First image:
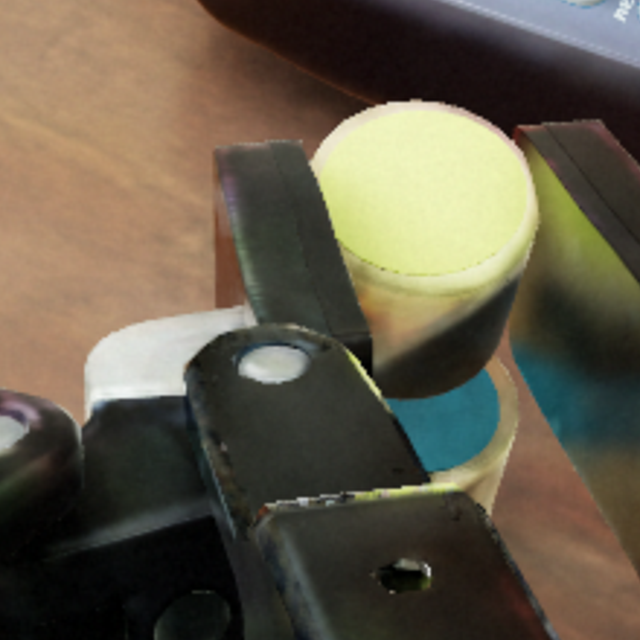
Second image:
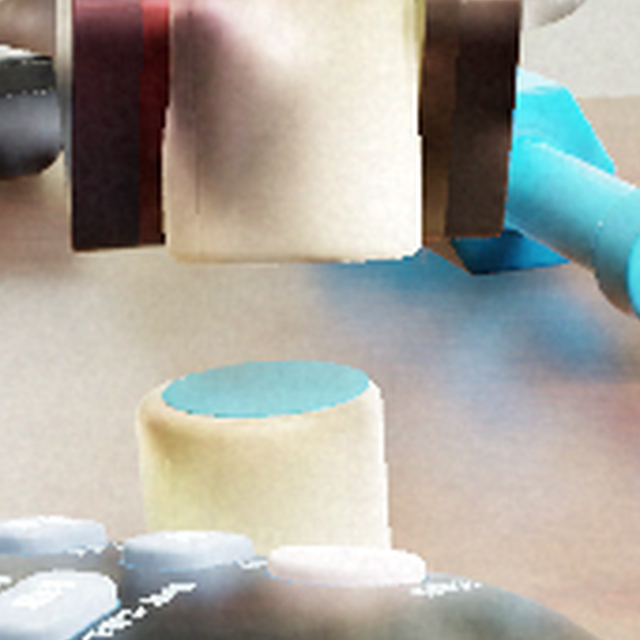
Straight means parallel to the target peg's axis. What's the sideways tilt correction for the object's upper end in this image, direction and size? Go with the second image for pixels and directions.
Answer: Left, 2.2°
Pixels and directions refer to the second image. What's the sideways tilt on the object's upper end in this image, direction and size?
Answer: Right, 2.2°
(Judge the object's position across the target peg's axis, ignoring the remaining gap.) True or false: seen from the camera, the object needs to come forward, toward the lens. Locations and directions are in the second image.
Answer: False
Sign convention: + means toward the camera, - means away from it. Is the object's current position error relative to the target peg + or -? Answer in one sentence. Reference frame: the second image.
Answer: The error is +.
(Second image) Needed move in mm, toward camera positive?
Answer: -1.1 mm
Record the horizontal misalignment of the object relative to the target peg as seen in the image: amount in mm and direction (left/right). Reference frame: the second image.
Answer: 3.4 mm right
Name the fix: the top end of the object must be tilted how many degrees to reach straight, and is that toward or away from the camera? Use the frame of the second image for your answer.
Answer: 9.6 degrees toward the camera
